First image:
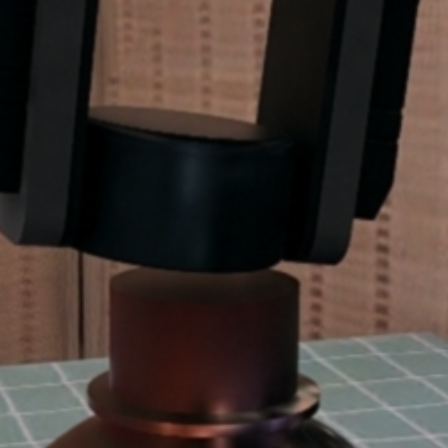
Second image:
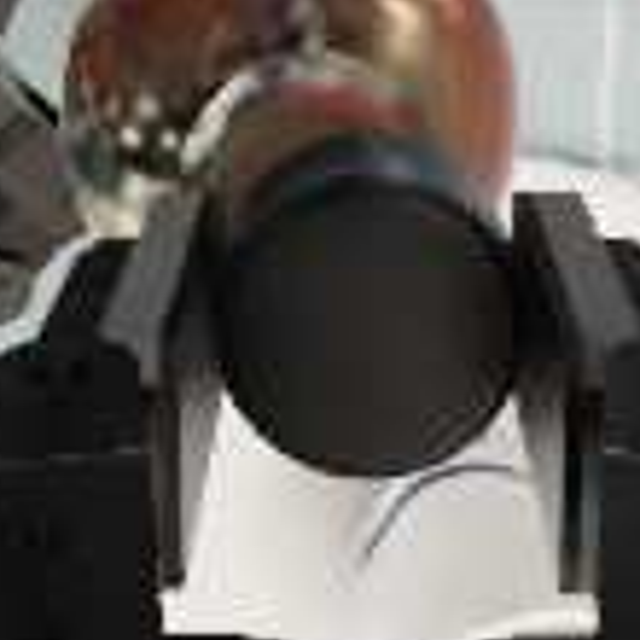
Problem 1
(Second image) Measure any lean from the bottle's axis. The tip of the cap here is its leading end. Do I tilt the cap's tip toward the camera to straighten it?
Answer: Yes.
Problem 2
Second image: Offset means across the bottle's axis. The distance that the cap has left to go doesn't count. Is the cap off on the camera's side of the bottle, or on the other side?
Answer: the other side
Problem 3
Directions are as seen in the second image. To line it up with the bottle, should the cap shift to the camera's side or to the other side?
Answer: the camera's side
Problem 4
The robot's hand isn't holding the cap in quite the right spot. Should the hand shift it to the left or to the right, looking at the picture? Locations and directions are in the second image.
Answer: It should shift it to the left.
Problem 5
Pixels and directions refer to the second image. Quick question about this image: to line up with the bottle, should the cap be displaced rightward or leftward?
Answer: It should be displaced leftward.
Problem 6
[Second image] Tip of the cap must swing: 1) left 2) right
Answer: 1
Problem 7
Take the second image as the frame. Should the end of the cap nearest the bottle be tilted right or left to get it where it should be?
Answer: left
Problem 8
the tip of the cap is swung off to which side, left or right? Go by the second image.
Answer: right
